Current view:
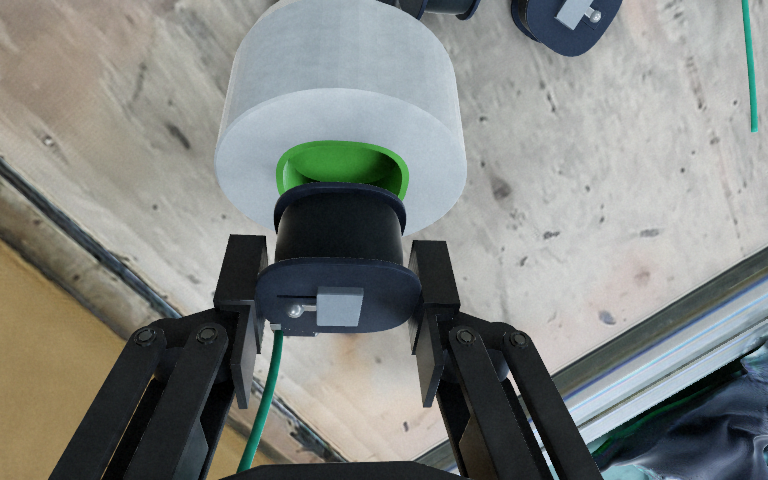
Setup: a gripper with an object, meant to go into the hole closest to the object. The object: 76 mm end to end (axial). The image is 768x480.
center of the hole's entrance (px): (342, 185)
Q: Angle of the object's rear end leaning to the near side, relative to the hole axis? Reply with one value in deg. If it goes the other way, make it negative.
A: 2
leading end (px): (340, 222)
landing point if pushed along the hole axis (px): (342, 160)
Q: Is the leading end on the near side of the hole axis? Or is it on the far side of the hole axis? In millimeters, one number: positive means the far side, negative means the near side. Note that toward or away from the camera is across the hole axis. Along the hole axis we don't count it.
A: -10.6
